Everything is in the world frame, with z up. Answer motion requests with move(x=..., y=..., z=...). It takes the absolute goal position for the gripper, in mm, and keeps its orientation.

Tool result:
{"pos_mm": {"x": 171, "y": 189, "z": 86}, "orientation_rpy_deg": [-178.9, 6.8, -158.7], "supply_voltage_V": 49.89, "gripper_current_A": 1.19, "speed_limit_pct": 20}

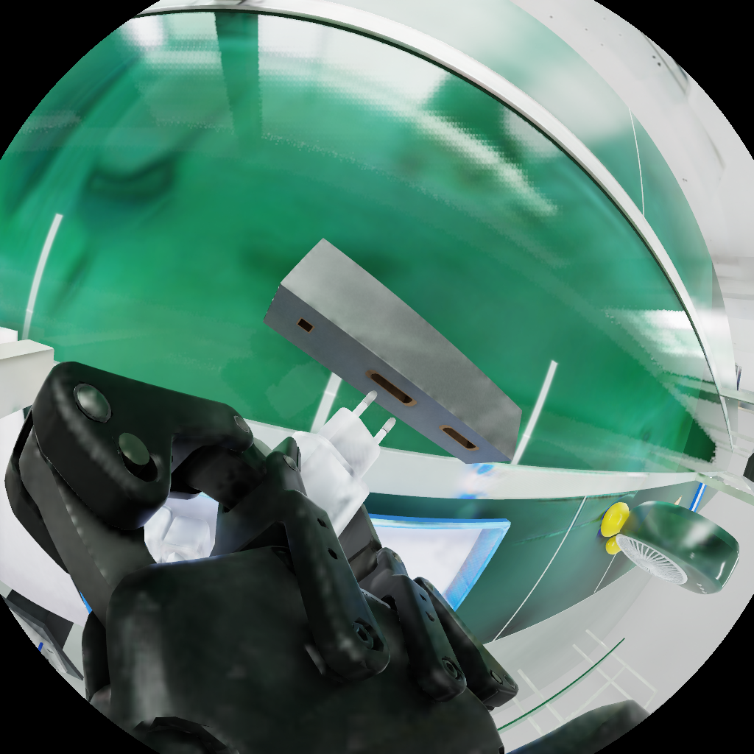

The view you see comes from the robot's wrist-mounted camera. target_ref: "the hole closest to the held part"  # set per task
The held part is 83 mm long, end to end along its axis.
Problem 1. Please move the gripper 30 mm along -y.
move(x=171, y=159, z=86)
